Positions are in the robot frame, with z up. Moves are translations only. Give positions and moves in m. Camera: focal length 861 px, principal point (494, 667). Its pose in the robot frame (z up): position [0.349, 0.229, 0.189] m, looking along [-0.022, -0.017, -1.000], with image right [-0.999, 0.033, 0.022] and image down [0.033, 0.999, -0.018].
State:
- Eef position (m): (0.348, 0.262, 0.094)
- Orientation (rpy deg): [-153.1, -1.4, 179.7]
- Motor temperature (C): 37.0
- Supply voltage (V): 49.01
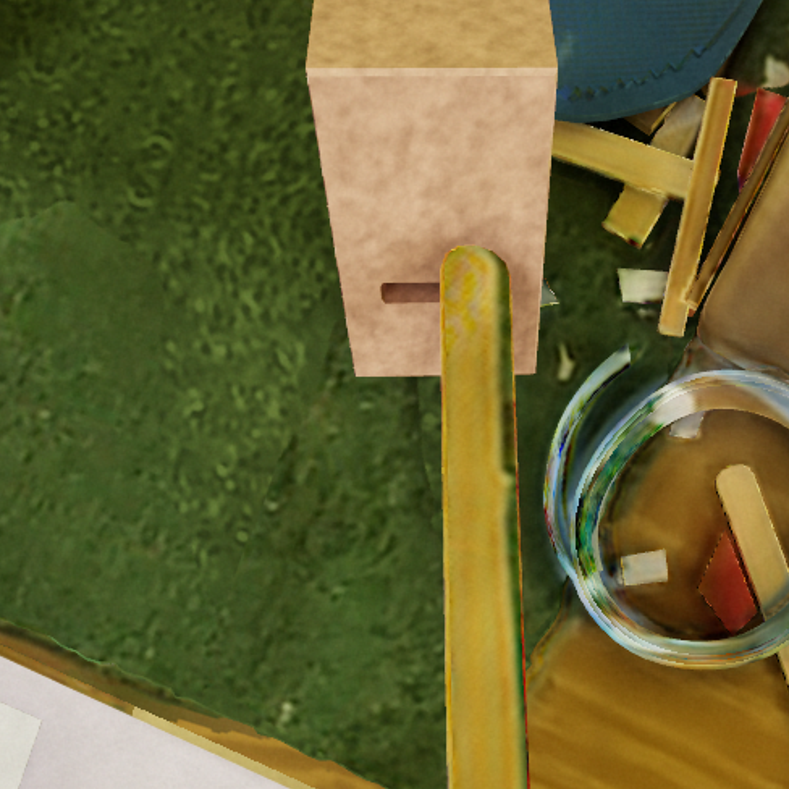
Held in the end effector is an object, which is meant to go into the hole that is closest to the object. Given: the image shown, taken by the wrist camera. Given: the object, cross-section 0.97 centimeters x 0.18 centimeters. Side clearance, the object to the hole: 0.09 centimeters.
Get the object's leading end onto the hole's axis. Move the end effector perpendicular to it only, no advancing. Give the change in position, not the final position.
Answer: (0.008, 0.004, -0.008)

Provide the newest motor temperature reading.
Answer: 37.0 C
